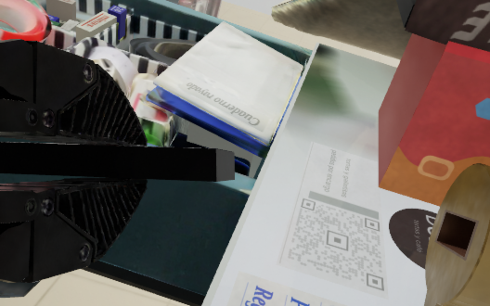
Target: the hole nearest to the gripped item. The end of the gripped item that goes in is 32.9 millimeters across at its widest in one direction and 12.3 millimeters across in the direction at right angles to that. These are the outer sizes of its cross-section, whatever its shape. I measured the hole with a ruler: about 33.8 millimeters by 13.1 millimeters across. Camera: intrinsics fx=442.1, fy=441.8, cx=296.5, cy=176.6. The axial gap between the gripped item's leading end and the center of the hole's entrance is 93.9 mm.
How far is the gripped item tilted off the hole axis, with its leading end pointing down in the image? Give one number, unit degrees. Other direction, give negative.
-15
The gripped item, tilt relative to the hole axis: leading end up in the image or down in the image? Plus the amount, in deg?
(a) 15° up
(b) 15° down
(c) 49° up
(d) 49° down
a
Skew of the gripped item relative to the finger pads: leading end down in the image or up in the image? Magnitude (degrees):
0°
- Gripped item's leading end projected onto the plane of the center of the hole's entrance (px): (451, 235)
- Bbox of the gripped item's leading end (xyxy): [216, 148, 237, 181]
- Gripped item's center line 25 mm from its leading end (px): (167, 163)
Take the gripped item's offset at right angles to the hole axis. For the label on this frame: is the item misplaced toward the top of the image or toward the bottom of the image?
Bottom
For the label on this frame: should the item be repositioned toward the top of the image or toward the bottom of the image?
Top
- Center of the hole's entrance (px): (454, 232)
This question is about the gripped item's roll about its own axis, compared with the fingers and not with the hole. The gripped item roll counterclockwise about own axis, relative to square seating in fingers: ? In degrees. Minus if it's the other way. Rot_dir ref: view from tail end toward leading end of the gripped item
0
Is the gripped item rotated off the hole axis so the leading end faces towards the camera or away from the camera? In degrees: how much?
4° towards
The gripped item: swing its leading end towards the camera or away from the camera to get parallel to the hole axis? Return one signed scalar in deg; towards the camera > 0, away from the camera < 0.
-4
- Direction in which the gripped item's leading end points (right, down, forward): [1.00, 0.03, -0.08]
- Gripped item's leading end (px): (227, 165)
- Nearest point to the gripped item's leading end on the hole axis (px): (228, 161)
